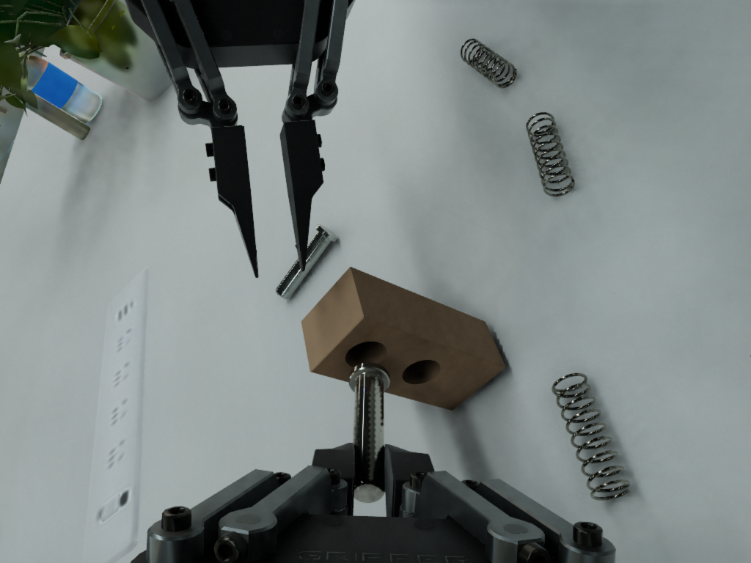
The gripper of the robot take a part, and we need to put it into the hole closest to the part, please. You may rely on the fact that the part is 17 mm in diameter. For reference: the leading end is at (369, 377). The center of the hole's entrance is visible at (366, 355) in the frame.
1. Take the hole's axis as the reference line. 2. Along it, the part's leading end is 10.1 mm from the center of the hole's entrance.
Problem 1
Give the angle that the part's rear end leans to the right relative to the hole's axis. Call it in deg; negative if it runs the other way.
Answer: -10.2
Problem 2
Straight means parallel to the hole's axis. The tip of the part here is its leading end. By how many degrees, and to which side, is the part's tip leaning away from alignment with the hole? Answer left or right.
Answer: 10.2 degrees, right
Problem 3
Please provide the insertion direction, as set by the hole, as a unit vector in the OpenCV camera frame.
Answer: [-0.21, -0.70, 0.68]
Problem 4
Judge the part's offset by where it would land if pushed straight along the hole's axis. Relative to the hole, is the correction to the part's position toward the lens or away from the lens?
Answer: Toward the lens
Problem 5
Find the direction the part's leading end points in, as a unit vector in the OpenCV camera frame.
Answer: [0.00, -0.55, 0.84]
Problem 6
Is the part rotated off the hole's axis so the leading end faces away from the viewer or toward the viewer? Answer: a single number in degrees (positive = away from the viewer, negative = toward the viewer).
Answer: 14.8
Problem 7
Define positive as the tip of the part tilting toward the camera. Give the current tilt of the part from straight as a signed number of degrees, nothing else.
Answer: -14.8
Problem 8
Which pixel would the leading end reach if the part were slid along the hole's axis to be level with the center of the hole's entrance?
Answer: (364, 358)
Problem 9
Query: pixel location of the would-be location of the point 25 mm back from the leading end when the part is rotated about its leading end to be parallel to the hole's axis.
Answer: (382, 429)
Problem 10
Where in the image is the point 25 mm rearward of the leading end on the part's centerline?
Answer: (368, 421)
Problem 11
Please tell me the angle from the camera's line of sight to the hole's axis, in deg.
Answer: 53.6°
